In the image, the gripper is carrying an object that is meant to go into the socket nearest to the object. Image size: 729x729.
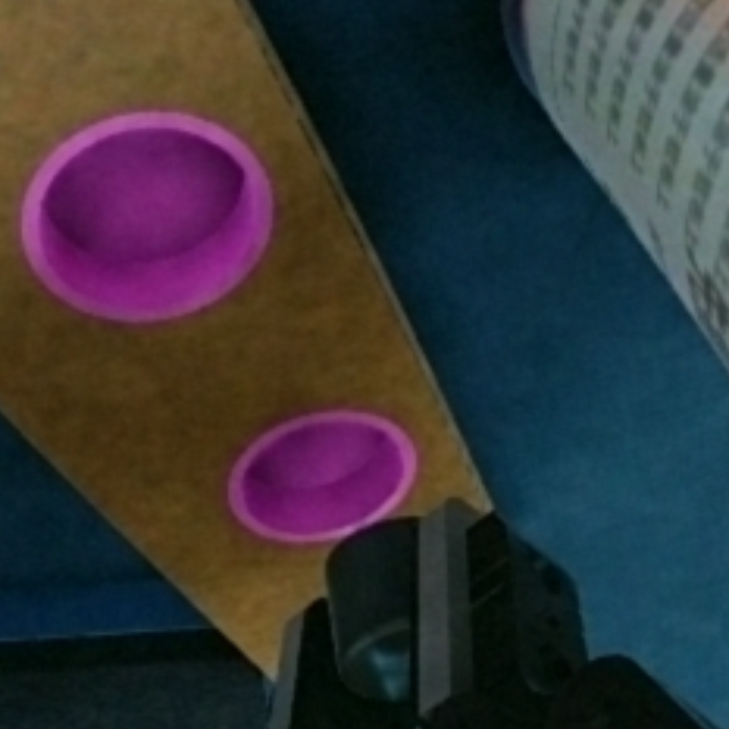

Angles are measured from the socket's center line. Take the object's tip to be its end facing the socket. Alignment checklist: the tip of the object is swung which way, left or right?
right

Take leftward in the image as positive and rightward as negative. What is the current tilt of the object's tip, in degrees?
-5°

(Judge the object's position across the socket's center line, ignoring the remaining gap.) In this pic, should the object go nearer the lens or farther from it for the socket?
Farther

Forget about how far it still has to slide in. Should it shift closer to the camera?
No
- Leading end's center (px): (397, 563)
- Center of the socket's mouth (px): (323, 480)
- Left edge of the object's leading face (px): (325, 579)
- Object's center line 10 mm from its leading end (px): (408, 618)
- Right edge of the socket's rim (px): (403, 457)
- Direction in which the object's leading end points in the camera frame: [-0.13, -0.82, 0.56]
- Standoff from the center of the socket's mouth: 21.7 mm
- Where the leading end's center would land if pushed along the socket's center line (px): (364, 459)
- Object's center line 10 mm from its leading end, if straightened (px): (413, 617)
